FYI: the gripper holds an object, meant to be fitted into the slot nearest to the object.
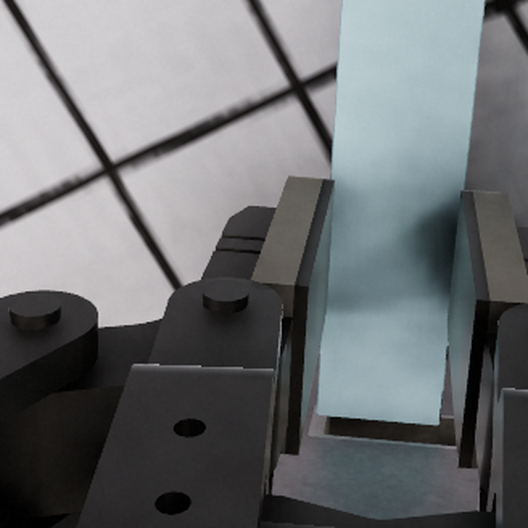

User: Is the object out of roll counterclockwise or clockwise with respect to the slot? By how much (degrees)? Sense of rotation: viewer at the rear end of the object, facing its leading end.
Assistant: Counterclockwise, 1°
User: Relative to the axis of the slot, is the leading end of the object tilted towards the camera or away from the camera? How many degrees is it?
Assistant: Away, 3°
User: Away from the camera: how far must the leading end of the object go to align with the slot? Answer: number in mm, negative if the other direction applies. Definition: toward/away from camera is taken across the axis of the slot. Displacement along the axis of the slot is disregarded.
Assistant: -0.2
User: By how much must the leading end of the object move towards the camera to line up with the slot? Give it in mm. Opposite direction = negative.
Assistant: 0.2
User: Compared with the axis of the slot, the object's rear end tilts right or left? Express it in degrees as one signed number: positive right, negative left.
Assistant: 1
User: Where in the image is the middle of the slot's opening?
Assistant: (399, 427)
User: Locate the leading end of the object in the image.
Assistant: (378, 413)
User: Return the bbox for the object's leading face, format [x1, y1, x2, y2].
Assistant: [315, 401, 439, 425]
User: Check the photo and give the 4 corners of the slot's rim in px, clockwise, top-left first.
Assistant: (328, 407), (472, 420), (472, 448), (323, 434)
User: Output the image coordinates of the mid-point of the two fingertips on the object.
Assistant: (390, 266)
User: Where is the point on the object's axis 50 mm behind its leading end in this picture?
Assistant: (403, 116)
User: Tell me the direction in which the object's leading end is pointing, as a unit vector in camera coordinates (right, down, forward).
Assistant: [-0.08, 0.93, 0.35]
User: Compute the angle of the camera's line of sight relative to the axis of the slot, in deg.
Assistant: 55°
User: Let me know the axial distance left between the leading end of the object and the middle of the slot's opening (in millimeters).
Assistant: 2.1 mm
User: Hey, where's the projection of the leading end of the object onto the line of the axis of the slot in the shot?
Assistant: (400, 415)
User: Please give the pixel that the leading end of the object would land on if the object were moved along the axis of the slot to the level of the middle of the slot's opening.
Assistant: (377, 424)
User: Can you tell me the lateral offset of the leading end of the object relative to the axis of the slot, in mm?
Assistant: 3.4 mm
